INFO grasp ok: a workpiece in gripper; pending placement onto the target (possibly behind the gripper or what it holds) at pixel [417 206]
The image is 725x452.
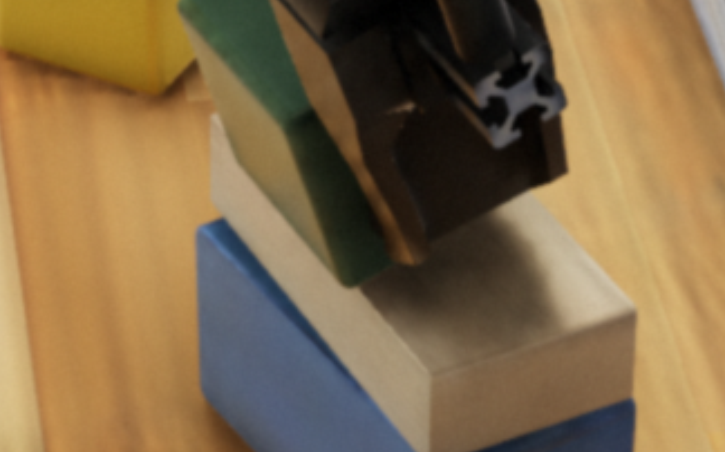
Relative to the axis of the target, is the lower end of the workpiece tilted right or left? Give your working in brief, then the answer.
Lower end at (390, 170)
10 mm back along its center line: (369, 115)
If it were straight, that would be at (391, 105)
The difference has a component of 21.2 px left
At about 8.1 px/mm, that's 21.2 / 8.1 = 2.6 mm
Its tail end leans asin(2.6 / 10) = 15° that way, so its lower end points right
Answer: right
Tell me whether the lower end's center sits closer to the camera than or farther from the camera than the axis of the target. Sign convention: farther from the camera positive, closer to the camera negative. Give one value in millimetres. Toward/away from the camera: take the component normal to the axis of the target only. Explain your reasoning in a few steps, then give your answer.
Lower end at (390, 170), target at (417, 206)
Gap along the axis ≈ 6.8 mm
Pushed straight on, it lands at (389, 213)
Its miss has a component of 7.7 px closer to the camera
Scale that way ≈ 4.81 px/mm
Offset = 7.7 / 4.81 = 1.6 mm
Answer: -1.6
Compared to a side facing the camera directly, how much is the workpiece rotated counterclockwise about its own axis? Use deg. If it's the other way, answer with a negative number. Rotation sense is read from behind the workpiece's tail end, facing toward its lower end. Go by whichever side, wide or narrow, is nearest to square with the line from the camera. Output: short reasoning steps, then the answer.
Across its lower end, its midline runs from (290, 230) to (488, 111)
Square to the camera, that would run from (280, 211) to (500, 129)
So it's rolled about 15° counterclockwise
Answer: 15
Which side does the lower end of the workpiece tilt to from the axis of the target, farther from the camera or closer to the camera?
farther
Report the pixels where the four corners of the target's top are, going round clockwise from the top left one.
(207, 112), (404, 53), (640, 306), (430, 377)
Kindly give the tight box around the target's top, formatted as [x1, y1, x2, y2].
[207, 53, 640, 377]
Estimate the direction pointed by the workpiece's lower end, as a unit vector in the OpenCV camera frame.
[0.26, 0.68, 0.68]
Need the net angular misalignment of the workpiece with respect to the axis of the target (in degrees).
18°
